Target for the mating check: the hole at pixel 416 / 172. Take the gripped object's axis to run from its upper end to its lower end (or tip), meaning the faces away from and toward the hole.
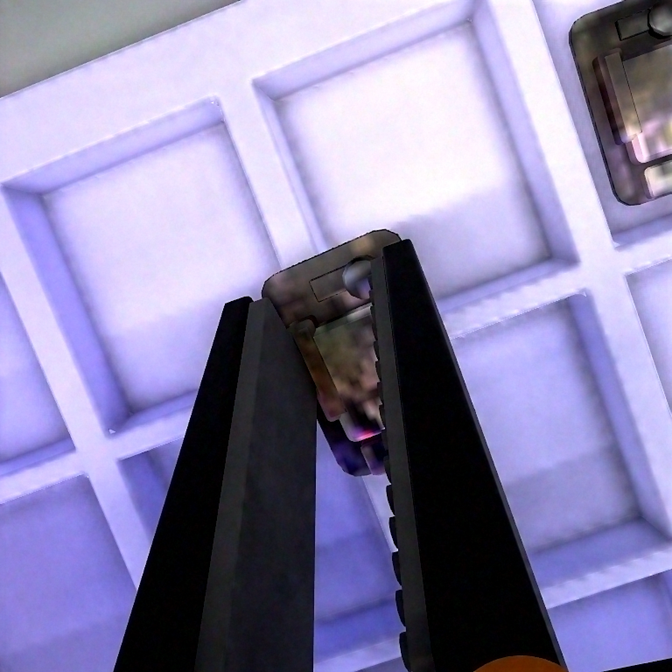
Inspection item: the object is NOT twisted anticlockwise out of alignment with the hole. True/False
False
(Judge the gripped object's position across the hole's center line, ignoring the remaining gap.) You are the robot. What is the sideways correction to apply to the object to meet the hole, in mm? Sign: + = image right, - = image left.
+8.6 mm
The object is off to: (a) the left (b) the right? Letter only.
a
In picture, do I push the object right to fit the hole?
Yes
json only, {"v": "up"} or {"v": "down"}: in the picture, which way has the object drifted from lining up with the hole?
{"v": "down"}
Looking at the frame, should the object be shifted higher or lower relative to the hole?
Higher
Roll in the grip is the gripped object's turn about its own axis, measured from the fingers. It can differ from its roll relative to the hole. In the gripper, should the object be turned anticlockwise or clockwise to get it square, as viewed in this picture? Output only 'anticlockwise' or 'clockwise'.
clockwise
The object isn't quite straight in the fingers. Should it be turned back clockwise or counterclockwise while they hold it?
It should be turned back clockwise, 4 degrees.
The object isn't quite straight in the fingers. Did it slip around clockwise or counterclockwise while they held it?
It slipped around counterclockwise, 4 degrees.
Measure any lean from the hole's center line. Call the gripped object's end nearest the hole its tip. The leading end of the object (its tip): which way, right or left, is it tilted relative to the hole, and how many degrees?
Right, 4°
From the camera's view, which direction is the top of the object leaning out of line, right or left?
Left
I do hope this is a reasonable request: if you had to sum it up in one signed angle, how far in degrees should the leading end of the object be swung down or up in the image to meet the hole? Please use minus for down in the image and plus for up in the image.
-7°
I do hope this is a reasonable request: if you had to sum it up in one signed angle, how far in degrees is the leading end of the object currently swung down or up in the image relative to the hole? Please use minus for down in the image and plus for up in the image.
+7°
